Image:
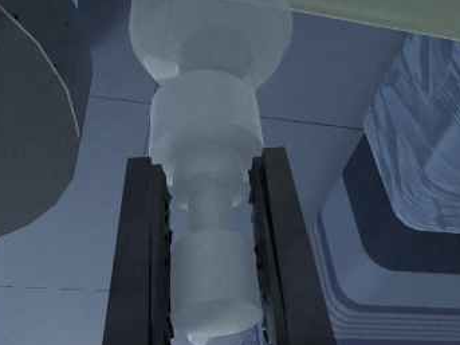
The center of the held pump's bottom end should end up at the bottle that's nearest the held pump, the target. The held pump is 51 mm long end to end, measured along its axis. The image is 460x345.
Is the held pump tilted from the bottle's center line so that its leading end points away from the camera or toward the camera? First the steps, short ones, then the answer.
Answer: Leading end at (204, 108)
50 mm back along its center line: (213, 320)
If it were straight, that would be at (215, 309)
The difference has a component of 11.7 px away from the camera
At about 2.65 px/mm, that's 11.7 / 2.65 = 4.4 mm
Its tail end leans asin(4.4 / 50) = 5° that way, so its leading end points toward the camera
Final answer: Toward
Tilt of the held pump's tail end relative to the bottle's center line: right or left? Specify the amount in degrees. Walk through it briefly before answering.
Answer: Leading end at (204, 108)
50 mm back along its center line: (213, 320)
If it were straight, that would be at (215, 309)
The difference has a component of 2.7 px left
At about 5.85 px/mm, that's 2.7 / 5.85 = 0.5 mm
Its tail end leans asin(0.5 / 50) = 1° that way, so its leading end points right
Final answer: Left, 1°
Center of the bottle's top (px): (214, 61)
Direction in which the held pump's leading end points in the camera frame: [-0.08, -0.76, 0.64]
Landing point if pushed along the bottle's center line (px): (201, 60)
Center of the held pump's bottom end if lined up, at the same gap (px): (218, 109)
